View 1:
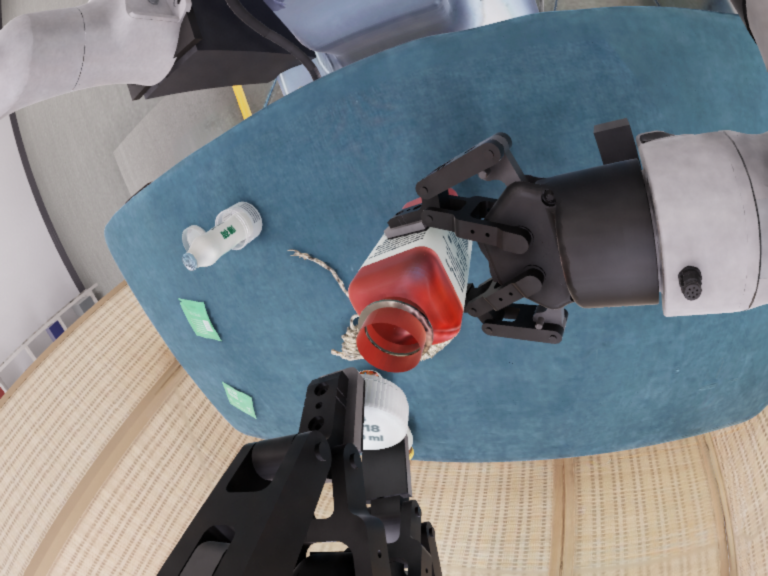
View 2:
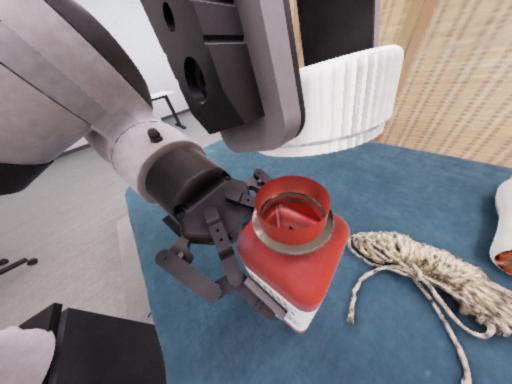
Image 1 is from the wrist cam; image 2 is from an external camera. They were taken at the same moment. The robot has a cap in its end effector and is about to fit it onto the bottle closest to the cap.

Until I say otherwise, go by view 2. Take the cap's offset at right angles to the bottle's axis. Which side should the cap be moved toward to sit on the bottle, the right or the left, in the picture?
left
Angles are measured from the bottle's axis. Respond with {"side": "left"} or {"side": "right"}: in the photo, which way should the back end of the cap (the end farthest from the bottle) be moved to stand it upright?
{"side": "right"}
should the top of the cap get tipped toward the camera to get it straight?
yes
